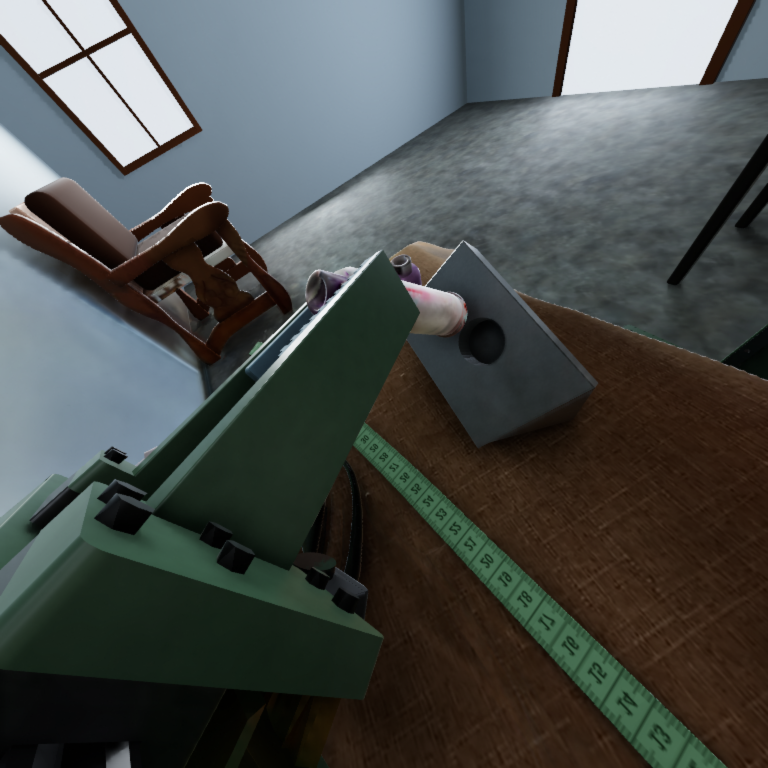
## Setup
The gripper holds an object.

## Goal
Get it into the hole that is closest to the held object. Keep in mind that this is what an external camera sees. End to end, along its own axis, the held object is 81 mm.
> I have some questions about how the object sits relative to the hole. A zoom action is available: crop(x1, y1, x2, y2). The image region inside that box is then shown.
crop(390, 240, 550, 400)
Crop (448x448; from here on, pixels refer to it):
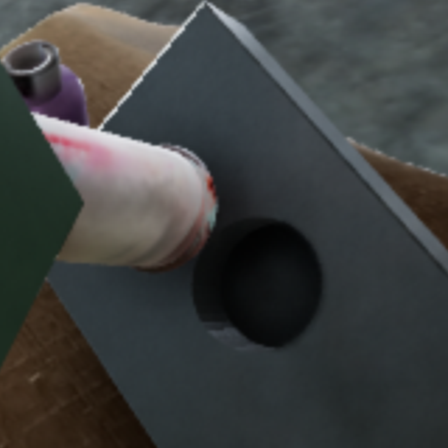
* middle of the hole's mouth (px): (253, 285)
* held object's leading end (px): (160, 210)
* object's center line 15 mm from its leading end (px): (118, 201)
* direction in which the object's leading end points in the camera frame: [0.68, -0.09, 0.73]
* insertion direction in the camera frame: [0.68, -0.11, 0.72]
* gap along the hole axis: 11 mm
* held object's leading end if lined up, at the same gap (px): (228, 284)
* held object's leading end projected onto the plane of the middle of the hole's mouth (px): (187, 215)
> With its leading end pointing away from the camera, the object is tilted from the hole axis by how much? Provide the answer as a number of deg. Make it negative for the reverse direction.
0
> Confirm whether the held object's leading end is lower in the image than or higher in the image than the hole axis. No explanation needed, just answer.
higher
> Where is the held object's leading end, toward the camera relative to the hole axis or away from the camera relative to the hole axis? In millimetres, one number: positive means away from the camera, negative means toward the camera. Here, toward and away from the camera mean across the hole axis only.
16
